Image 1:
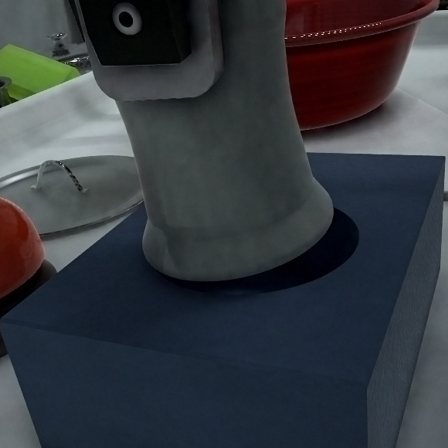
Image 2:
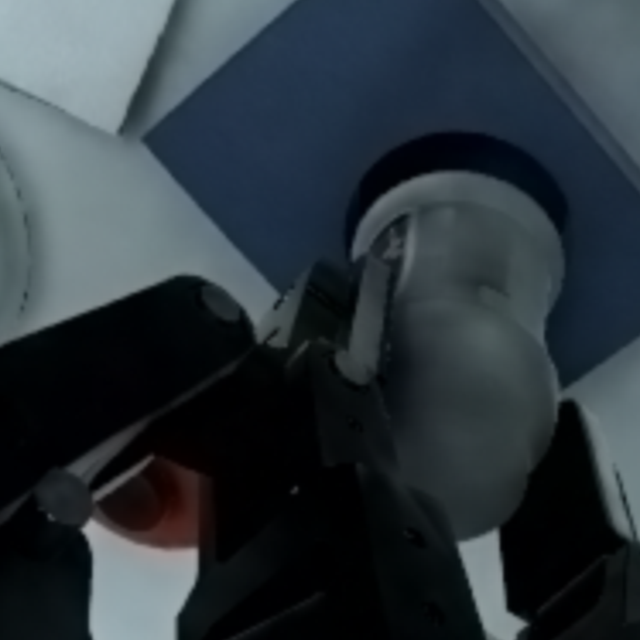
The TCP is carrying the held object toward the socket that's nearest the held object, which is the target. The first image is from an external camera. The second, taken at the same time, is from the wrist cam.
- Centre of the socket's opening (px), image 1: (253, 238)
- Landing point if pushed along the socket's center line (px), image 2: (458, 256)
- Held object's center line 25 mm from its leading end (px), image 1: (212, 127)
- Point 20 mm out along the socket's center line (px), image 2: (453, 279)
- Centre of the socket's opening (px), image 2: (458, 241)
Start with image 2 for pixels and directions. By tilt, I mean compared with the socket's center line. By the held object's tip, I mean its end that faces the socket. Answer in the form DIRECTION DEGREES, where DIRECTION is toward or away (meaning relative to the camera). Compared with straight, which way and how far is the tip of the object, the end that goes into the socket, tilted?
toward 6
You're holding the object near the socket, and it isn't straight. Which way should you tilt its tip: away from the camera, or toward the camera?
away
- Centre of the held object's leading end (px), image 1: (237, 228)
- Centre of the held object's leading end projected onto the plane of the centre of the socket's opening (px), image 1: (239, 243)
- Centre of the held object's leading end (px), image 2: (457, 264)
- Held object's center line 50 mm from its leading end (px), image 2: (441, 410)
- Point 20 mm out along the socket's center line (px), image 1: (244, 159)
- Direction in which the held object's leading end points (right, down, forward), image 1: [0.22, 0.85, 0.48]
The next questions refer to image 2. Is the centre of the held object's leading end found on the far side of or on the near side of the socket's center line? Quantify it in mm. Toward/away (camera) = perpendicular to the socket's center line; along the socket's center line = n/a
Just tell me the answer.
Far side, 3.6 mm
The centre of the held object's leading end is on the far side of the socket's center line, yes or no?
Yes
